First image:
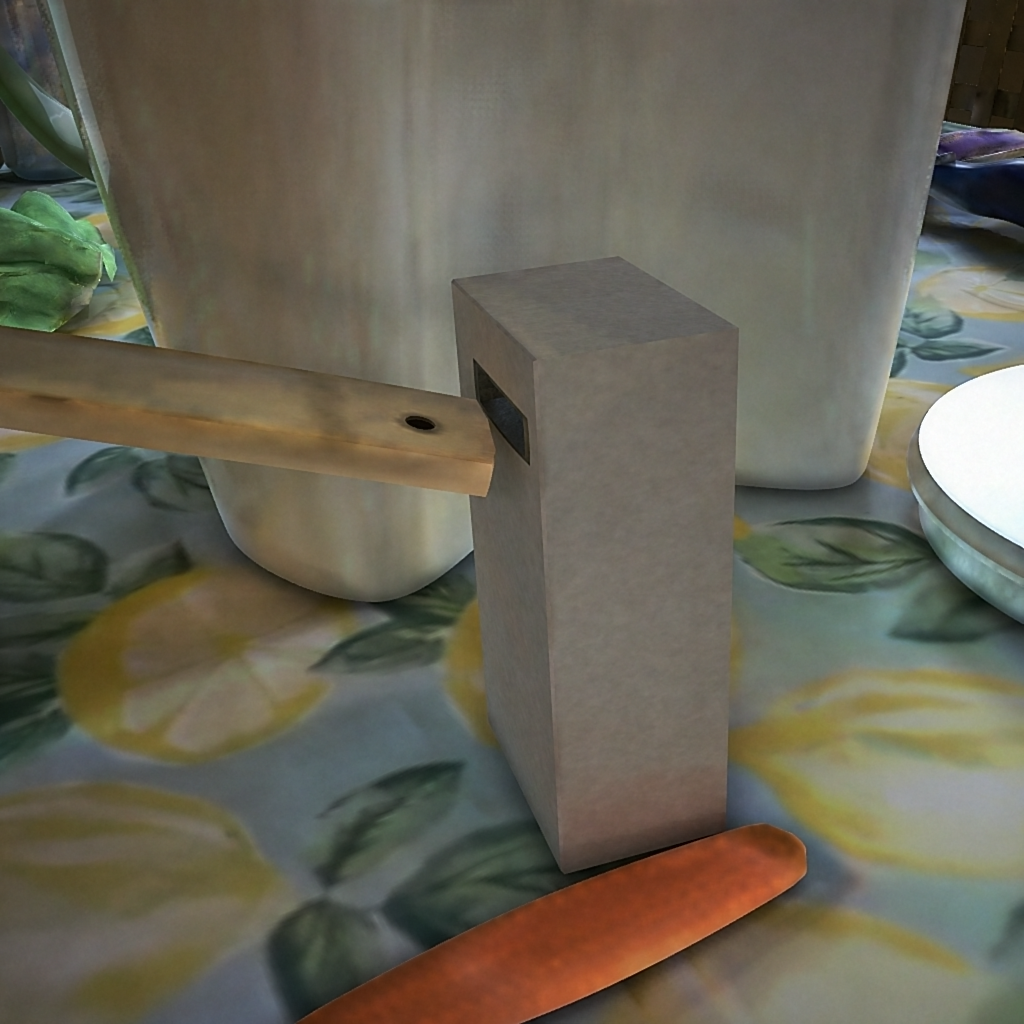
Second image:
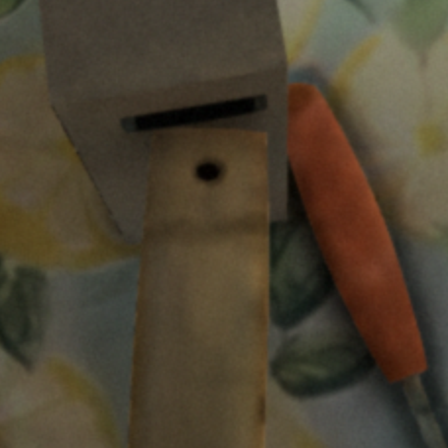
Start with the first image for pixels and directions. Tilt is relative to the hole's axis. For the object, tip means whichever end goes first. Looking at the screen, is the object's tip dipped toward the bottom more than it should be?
Yes
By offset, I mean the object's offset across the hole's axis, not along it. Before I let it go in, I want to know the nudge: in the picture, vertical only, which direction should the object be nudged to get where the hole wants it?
Up
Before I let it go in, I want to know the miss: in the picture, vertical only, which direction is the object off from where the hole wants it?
Down
